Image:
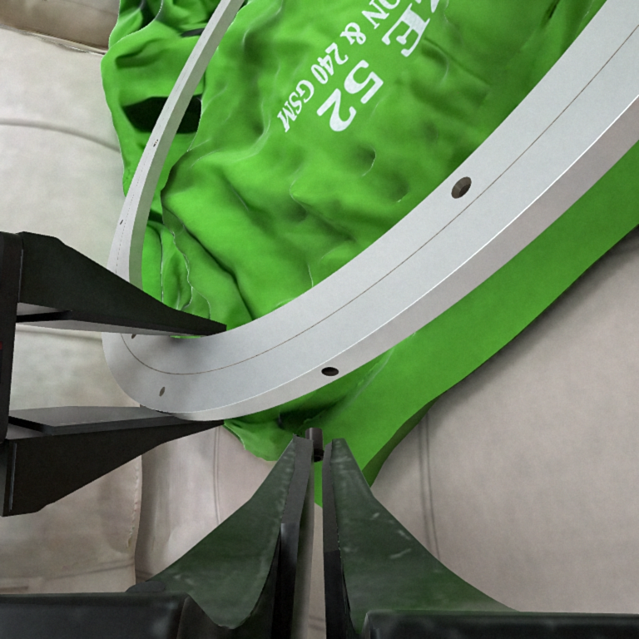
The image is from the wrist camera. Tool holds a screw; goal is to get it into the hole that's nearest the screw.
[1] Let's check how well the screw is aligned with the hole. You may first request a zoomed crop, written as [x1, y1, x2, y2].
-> [240, 330, 390, 480]
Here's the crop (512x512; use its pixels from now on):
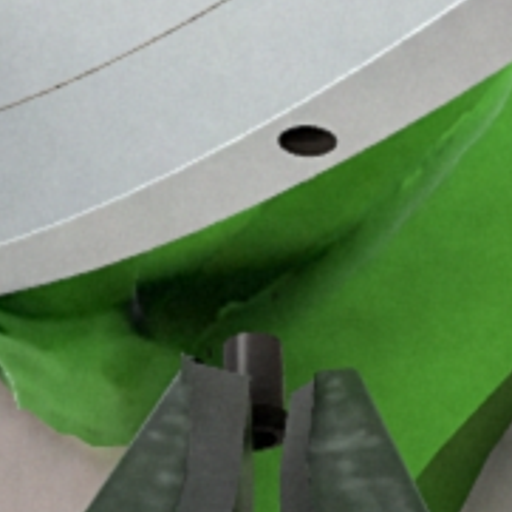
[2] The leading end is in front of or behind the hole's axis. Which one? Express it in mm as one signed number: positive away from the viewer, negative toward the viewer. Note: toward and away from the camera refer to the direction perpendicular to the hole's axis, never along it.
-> 2
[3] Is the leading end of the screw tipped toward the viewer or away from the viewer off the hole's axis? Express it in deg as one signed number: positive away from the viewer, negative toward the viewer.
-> 0
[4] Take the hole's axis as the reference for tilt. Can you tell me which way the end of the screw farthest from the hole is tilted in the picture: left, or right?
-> Right
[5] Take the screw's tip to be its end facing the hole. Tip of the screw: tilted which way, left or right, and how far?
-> 5° to the left
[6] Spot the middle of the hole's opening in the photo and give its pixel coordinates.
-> x=307, y=141
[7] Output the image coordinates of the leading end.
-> x=252, y=345
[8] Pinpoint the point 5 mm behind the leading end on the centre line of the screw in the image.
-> x=255, y=411
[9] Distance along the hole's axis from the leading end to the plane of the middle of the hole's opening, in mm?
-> 16 mm
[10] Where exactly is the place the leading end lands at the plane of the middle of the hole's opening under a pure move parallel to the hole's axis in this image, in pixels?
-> x=262, y=151
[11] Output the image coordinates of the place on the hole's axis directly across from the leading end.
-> x=300, y=337
